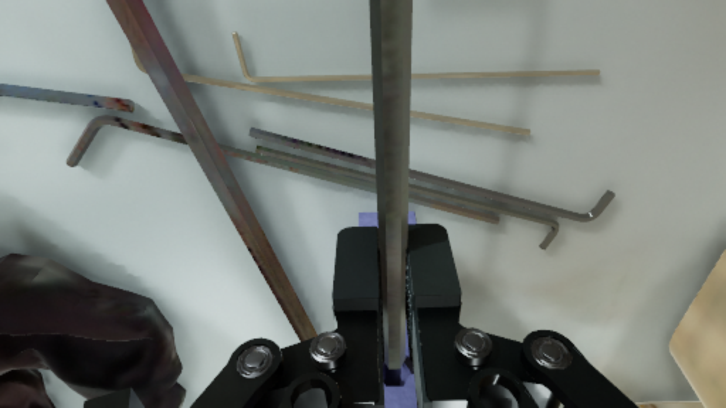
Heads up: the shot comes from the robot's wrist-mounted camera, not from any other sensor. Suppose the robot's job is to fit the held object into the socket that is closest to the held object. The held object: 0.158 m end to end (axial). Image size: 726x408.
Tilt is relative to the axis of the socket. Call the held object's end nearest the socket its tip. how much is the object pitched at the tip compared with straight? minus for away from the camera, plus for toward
-4°

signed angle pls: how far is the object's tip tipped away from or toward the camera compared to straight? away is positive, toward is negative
+4°

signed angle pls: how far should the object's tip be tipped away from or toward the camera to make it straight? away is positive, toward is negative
-4°
